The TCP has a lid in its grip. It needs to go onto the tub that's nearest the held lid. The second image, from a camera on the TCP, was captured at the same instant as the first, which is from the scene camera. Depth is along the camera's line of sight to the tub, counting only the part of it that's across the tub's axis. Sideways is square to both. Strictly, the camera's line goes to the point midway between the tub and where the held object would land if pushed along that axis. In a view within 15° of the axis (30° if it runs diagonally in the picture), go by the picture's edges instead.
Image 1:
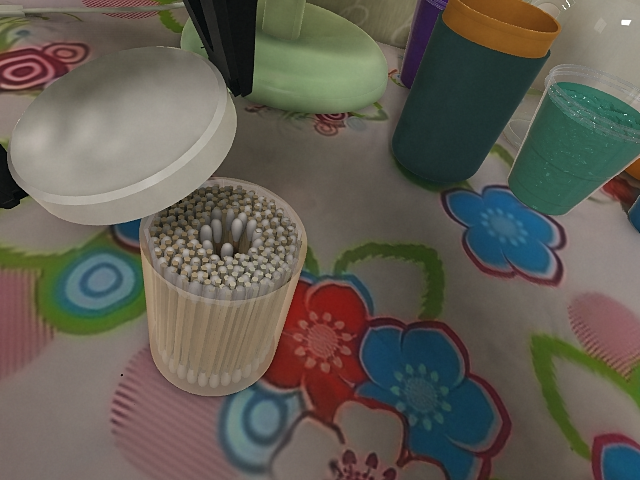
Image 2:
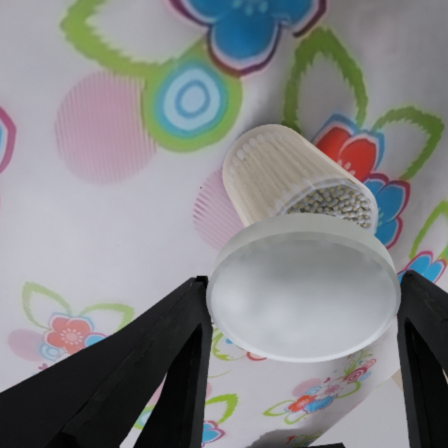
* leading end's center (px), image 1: [133, 138]
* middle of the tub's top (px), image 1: [226, 229]
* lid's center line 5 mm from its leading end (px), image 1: [124, 124]
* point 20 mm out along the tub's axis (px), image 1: [231, 183]
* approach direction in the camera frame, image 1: [-0.22, 0.67, 0.71]
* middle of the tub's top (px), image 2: [325, 238]
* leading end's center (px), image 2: [304, 290]
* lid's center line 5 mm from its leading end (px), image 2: [304, 302]
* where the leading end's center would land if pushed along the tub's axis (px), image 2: [267, 233]
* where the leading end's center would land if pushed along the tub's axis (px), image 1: [141, 224]

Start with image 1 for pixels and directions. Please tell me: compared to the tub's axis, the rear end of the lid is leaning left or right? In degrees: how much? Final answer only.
left, 22 degrees

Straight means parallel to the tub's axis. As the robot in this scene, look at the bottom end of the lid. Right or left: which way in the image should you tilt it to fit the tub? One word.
left

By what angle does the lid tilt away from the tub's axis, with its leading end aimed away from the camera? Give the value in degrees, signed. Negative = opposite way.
8

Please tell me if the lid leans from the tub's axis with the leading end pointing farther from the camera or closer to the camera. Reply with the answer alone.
farther
